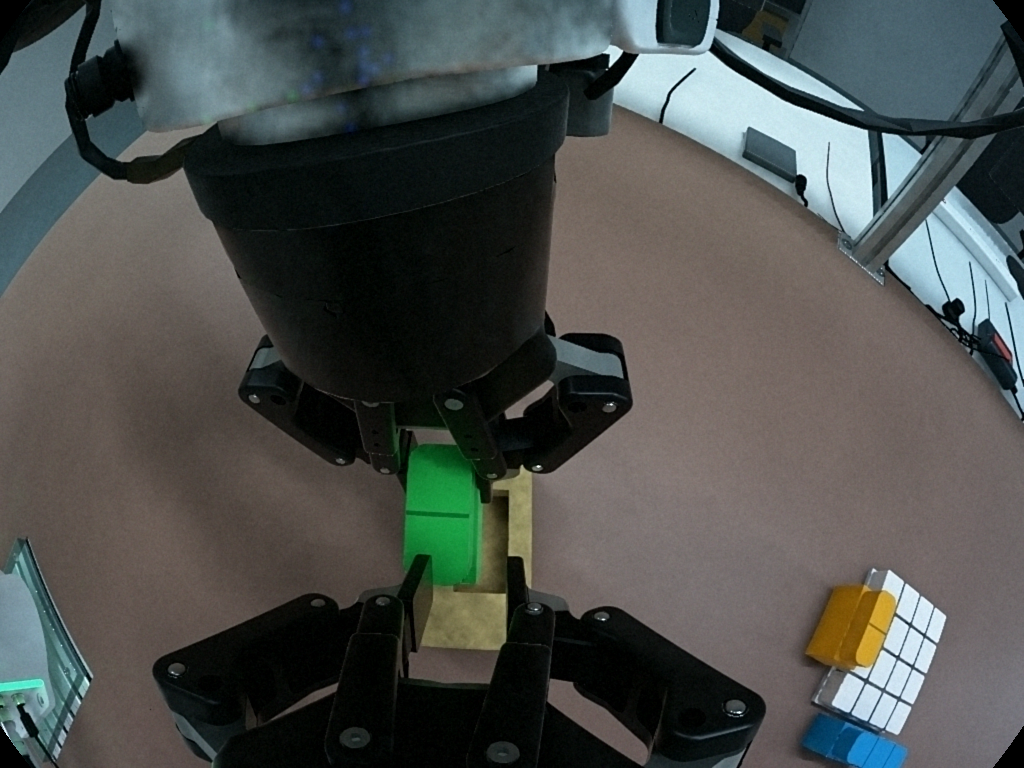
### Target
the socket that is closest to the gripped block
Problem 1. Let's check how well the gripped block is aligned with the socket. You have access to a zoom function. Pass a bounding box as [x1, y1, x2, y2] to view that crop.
[340, 400, 580, 640]
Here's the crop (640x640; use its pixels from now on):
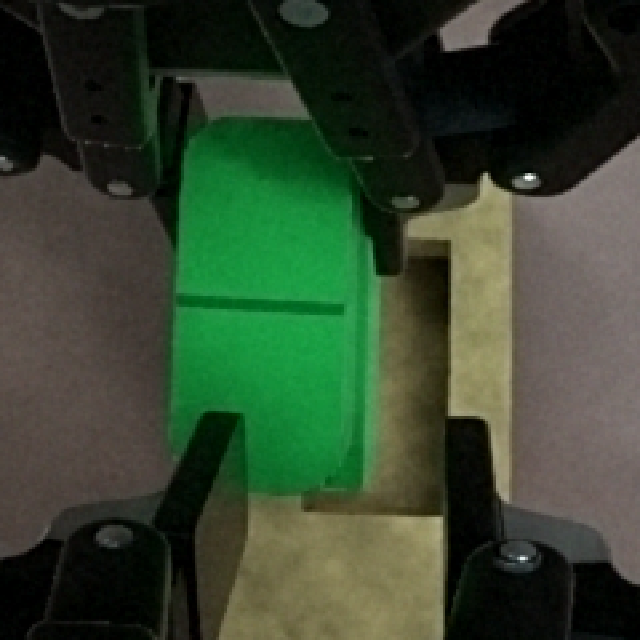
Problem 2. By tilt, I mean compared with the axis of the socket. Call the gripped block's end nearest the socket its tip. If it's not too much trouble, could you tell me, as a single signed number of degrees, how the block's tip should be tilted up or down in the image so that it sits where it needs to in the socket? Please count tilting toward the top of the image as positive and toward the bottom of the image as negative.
-5°
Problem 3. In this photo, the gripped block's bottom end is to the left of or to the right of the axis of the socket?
Left
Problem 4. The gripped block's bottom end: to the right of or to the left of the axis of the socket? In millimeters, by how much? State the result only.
Left, 14 mm
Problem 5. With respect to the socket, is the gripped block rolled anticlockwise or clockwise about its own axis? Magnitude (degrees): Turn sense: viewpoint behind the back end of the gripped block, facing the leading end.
0°
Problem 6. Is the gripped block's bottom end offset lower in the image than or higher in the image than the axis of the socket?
Higher
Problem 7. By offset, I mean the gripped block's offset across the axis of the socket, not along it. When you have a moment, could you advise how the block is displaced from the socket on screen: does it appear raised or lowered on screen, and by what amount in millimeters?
Raised, 13 mm
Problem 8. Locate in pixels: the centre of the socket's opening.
(377, 375)
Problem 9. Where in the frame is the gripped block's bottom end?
(301, 306)
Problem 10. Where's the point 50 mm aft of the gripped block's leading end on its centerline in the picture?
(265, 305)
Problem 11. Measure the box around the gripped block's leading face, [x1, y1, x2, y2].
[220, 150, 384, 463]
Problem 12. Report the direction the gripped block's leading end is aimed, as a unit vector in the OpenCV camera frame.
[-0.02, 0.30, 0.95]
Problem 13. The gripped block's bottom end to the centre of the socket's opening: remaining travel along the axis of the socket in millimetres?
Unclear when looking along the axis: roughly 14 to 40 mm. A side view would settle it.
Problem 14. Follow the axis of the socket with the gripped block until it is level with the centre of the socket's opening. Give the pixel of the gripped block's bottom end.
(316, 318)
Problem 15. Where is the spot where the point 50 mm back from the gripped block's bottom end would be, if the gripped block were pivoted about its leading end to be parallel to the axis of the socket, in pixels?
(266, 276)
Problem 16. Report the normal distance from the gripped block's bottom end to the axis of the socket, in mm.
19 mm
